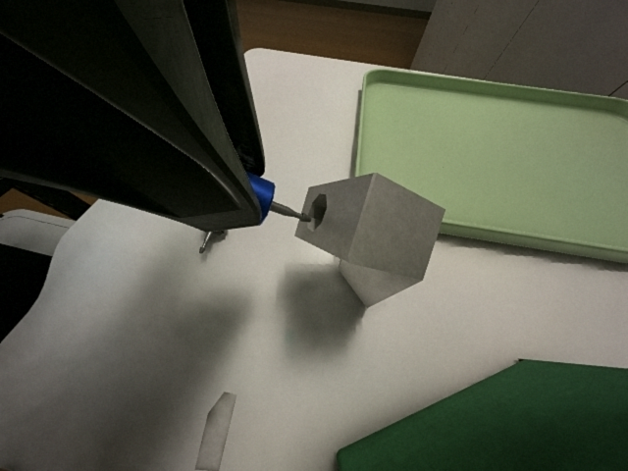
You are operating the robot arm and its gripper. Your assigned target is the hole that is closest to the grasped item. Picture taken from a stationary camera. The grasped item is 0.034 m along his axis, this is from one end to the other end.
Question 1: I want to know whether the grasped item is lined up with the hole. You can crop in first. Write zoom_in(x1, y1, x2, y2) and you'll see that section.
zoom_in(250, 180, 370, 300)
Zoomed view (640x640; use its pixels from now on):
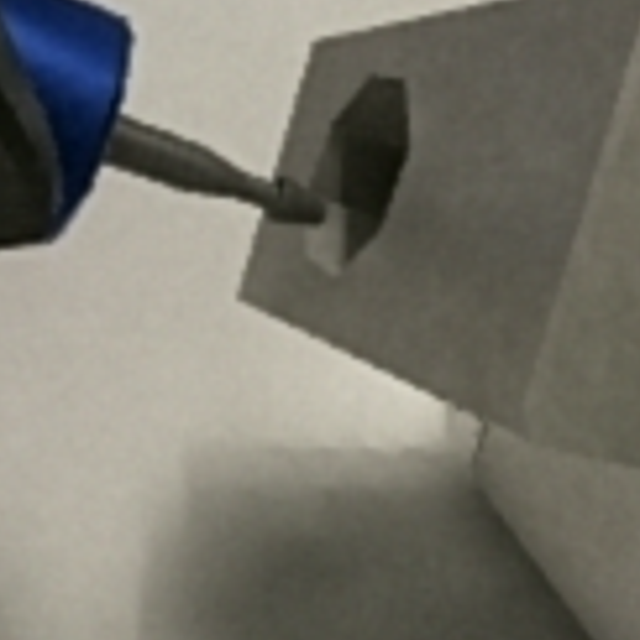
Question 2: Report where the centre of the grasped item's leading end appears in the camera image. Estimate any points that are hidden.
[323, 215]
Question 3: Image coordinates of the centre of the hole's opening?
[353, 173]
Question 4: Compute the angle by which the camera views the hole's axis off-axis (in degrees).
66°
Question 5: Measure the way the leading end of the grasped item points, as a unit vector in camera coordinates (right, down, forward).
[0.86, 0.28, 0.43]
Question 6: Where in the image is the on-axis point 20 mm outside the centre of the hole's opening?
[114, 91]
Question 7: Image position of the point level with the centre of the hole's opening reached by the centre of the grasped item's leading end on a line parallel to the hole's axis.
[333, 218]
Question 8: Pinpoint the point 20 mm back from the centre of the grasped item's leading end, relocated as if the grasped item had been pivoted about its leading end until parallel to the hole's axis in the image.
[83, 139]
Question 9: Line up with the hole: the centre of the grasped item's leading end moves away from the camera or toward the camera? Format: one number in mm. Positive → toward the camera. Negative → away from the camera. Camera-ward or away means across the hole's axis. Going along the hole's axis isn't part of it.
1
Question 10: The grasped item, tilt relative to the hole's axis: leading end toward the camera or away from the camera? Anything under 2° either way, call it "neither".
neither
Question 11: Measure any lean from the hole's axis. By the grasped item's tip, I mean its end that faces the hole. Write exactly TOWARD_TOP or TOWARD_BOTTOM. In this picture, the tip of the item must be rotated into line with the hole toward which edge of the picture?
TOWARD_TOP
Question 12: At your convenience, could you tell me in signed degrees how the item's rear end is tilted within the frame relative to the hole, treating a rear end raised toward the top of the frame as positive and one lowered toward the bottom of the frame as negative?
+2°
